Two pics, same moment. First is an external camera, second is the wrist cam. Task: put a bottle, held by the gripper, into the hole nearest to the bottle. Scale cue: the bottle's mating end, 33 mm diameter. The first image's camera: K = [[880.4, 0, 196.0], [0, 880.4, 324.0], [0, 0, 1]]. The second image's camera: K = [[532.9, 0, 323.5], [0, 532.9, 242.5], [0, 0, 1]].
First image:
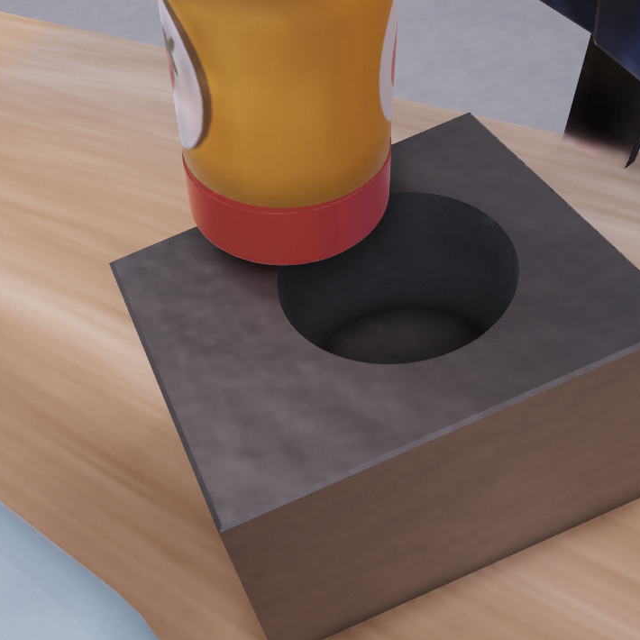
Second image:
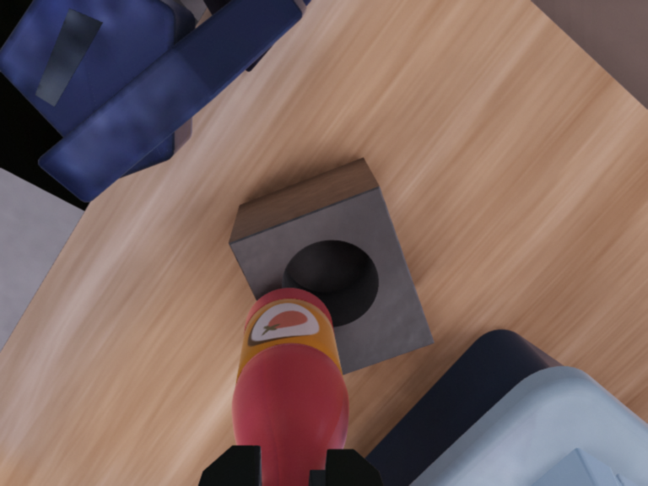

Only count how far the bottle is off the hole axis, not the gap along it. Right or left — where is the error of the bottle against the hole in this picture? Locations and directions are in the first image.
Left
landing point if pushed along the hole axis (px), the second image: [289, 321]

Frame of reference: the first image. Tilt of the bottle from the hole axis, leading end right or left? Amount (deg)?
left, 6.6°
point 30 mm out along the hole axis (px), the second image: [336, 326]
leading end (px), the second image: [289, 327]
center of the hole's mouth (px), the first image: [393, 271]
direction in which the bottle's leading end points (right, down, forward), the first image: [0.12, 0.65, 0.75]
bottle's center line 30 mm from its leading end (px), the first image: [279, 41]
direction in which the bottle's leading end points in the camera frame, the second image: [-0.07, -0.26, 0.96]
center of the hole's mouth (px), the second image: [330, 285]
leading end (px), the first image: [288, 200]

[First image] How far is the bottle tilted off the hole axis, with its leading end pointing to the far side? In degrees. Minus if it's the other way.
0.9
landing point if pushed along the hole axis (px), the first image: [292, 217]

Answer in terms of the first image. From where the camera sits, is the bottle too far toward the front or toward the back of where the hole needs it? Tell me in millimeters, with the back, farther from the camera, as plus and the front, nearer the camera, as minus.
+16.5 mm

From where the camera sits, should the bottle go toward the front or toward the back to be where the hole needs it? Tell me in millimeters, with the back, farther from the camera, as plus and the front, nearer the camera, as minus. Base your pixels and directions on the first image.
-16.5 mm
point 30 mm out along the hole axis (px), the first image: [377, 113]
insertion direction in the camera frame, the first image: [0.24, 0.65, 0.73]
